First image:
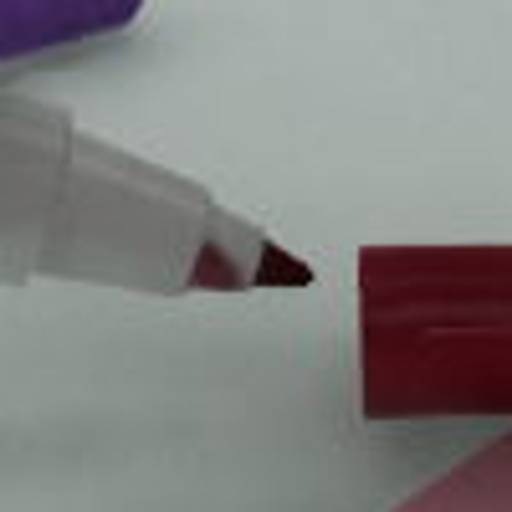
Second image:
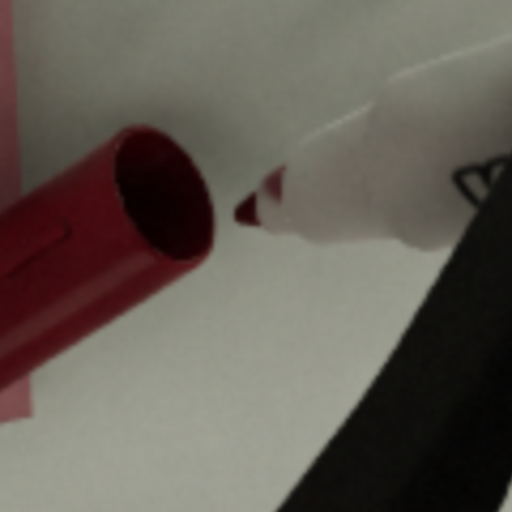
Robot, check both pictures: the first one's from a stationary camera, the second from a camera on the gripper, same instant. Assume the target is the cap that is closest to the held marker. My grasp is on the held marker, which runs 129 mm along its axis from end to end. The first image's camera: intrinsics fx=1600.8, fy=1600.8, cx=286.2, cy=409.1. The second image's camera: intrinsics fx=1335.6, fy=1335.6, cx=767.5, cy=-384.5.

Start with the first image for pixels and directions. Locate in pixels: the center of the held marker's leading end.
[316, 279]
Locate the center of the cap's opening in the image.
[361, 334]
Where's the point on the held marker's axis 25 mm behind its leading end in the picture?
[47, 200]
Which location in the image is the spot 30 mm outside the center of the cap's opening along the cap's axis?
[25, 342]
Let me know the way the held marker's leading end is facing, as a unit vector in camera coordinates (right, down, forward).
[0.93, 0.25, 0.27]
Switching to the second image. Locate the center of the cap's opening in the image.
[165, 193]
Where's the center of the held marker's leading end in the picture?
[234, 216]
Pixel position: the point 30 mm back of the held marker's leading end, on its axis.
[465, 146]
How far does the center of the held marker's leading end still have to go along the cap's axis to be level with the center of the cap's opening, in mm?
3.9 mm
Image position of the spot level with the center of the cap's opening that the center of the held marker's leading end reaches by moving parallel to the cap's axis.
[201, 238]
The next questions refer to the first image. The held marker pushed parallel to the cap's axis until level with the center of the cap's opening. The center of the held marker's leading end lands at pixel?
[360, 278]
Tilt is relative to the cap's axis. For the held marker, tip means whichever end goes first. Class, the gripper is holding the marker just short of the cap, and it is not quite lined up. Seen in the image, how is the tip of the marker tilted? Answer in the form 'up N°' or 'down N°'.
down 17°
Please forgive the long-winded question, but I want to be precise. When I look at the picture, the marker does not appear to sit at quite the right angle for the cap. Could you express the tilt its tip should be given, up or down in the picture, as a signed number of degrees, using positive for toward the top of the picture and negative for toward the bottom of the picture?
+17°
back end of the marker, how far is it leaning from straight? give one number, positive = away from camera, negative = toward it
-18°
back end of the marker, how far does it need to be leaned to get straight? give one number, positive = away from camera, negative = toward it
+18°
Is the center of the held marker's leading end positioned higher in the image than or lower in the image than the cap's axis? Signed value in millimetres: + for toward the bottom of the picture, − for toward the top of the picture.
-5.0
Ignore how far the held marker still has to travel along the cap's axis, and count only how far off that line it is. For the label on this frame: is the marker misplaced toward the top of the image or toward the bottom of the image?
Top
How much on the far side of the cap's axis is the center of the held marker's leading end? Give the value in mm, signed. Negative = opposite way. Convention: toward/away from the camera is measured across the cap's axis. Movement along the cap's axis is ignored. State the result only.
3.2
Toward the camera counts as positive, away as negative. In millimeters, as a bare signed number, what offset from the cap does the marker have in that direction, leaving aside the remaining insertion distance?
-3.2
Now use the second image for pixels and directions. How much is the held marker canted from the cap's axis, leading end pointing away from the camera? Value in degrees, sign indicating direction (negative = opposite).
22
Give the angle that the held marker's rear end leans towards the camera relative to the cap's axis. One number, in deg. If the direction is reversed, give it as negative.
22
